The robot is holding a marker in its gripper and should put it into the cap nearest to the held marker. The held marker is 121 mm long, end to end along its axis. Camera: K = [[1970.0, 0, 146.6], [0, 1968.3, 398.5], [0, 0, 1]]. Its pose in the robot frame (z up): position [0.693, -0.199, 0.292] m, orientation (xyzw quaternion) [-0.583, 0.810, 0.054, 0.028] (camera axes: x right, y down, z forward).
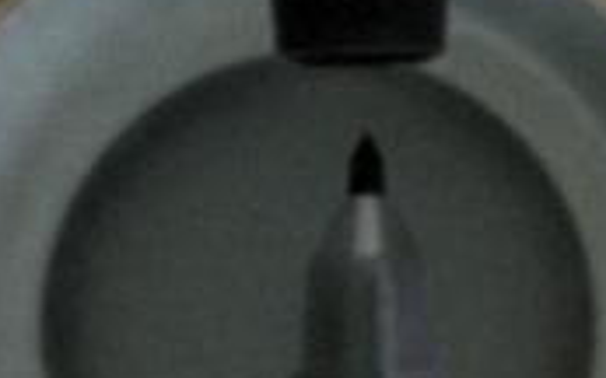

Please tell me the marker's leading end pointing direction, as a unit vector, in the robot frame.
[0.94, -0.31, -0.11]
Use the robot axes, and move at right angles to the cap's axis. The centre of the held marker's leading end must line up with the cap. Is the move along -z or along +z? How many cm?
Unclear from this view: probably between 0.2 cm -z and 1.1 cm +z. I'd look again from closer, or from another side.
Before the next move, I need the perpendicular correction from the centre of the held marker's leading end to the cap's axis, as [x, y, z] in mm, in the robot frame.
[0.2, 0.6, 1.6]
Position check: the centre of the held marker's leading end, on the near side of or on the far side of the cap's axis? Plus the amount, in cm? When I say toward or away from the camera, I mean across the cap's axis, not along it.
Can't tell exactly from this view: somewhere between 0.6 cm to the near side and 0.8 cm to the far side. A closer look or another angle would help.
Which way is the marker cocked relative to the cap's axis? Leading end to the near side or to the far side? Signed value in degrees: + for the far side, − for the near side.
7
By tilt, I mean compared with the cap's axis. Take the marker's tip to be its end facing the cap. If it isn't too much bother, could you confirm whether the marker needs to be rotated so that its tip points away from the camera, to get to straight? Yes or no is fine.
No
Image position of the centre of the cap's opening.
[360, 57]
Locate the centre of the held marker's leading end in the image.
[366, 128]
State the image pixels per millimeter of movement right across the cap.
10.5
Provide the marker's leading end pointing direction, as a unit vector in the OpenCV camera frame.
[0.01, -1.00, 0.06]
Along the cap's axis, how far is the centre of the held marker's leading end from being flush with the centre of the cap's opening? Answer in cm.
0.7 cm
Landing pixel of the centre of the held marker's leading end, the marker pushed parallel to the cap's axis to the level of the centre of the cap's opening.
[366, 59]
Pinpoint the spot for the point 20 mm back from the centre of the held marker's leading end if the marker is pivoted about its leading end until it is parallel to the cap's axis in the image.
[364, 335]
